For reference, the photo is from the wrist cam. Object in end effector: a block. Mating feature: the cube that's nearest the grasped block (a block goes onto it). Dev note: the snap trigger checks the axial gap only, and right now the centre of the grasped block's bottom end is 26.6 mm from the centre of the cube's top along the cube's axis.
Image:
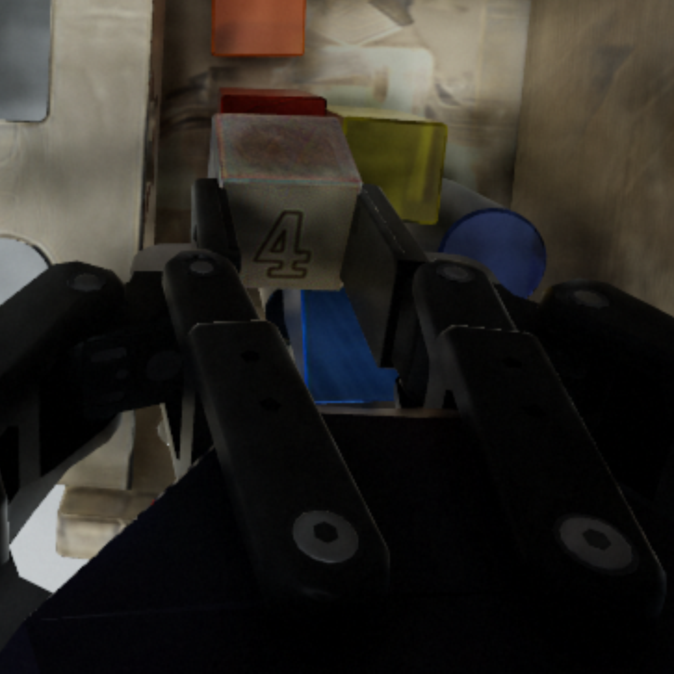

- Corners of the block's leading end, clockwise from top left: (212, 111), (338, 115), (320, 216), (204, 213)
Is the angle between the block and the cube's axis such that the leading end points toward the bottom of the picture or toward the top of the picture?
Up
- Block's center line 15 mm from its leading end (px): (276, 202)
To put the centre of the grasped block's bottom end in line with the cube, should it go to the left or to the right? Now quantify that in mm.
Right, 2.8 mm
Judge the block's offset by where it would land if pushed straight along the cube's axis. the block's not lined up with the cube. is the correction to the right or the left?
to the right
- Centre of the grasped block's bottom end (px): (268, 166)
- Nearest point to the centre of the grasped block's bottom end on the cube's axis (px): (280, 160)
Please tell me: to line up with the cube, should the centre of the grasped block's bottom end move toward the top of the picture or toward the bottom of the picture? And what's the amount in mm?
Up, 1.3 mm
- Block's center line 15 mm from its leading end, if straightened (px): (274, 175)
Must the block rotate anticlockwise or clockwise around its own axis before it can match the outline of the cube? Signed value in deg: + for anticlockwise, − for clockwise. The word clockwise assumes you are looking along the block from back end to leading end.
1.4
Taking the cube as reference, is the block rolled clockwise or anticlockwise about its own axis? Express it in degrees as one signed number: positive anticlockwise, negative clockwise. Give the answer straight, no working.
-1.4
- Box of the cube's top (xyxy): [217, 94, 327, 202]
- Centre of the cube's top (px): (271, 148)
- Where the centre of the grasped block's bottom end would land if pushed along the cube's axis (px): (261, 153)
